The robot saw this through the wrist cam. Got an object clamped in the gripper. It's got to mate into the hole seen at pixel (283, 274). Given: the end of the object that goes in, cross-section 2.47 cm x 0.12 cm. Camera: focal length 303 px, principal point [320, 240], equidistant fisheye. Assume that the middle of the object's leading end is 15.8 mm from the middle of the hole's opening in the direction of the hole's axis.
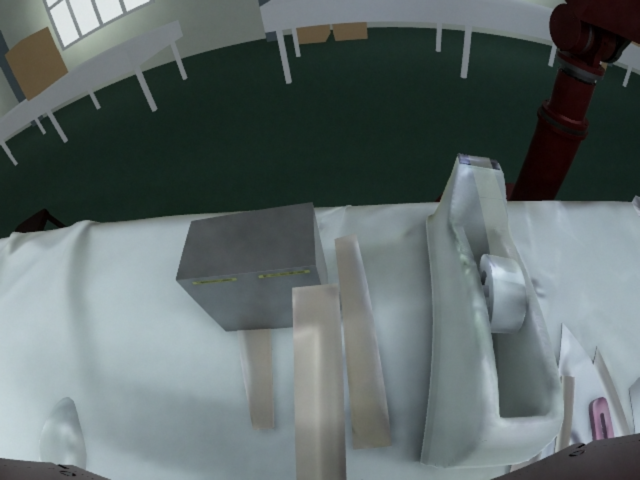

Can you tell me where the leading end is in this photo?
[315, 284]
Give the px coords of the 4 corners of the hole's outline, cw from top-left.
[262, 275], [304, 270], [305, 272], [263, 277]
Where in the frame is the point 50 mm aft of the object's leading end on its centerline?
[319, 378]
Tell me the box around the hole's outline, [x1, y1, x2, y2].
[262, 270, 305, 277]
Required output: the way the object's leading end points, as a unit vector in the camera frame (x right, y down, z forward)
[-0.05, -0.84, 0.54]
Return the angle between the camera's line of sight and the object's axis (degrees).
66°
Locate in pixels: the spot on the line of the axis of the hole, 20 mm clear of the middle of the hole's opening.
[283, 303]
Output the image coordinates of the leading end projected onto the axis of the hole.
[283, 297]
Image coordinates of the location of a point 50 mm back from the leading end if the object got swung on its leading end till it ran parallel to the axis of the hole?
[320, 376]
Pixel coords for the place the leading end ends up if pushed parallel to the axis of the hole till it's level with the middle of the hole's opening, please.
[313, 260]
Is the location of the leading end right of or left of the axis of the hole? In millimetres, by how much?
Right, 18 mm
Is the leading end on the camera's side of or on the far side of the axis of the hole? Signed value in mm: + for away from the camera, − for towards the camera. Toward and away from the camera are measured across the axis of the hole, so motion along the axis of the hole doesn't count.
-13
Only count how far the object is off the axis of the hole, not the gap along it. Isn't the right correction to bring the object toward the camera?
No
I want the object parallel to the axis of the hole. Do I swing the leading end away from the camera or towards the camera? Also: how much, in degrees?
Away, 6°
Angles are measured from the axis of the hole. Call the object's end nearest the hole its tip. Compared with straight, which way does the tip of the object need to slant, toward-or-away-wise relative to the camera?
Away from the camera
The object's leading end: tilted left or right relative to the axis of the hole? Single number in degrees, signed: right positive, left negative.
0
